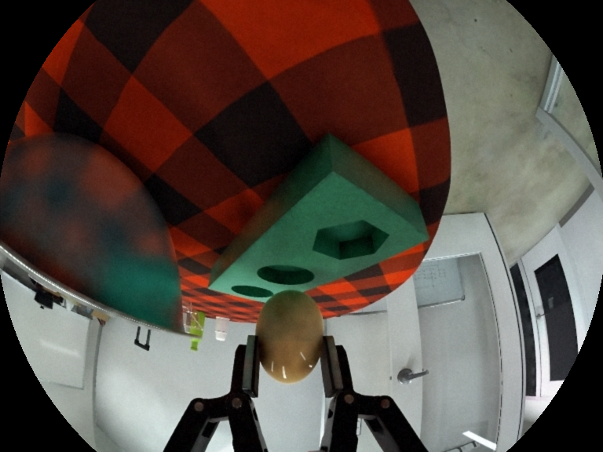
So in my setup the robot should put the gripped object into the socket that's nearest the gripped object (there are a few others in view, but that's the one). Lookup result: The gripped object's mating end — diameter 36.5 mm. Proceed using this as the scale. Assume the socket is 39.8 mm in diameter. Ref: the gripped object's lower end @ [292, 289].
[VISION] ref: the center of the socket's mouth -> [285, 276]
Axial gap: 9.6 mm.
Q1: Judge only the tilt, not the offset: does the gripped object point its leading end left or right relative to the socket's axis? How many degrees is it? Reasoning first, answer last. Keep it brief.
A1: Leading end at [292, 289]
50 mm back along its center line: [288, 361]
If it were straight, that would be at [289, 364]
The difference has a component of 0.5 px left
At about 1.58 px/mm, that's 0.5 / 1.58 = 0.3 mm
Its tail end leans asin(0.3 / 50) = 0° that way
=> 0°

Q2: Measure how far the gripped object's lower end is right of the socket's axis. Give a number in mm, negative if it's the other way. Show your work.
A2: Leading end at [292, 289], socket at [285, 276]
Gap along the axis ≈ 9.6 mm
Pushed straight in, it lands at [293, 276]
Its miss has a component of 8.1 px right
Scale that way ≈ 1.45 px/mm
Offset = 8.1 / 1.45 = 5.6 mm
=> 5.6

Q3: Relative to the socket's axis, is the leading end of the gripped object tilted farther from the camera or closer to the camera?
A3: closer

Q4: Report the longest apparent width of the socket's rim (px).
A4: 58

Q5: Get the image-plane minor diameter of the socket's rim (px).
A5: 19

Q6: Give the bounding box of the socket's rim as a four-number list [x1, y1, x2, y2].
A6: [256, 265, 314, 284]

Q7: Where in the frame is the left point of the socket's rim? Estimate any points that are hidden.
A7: [256, 273]

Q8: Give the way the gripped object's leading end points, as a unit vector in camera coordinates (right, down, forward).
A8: [0.06, -0.93, 0.36]

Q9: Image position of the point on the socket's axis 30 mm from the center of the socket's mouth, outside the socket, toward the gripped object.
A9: [282, 319]

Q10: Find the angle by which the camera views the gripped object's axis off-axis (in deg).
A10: 86
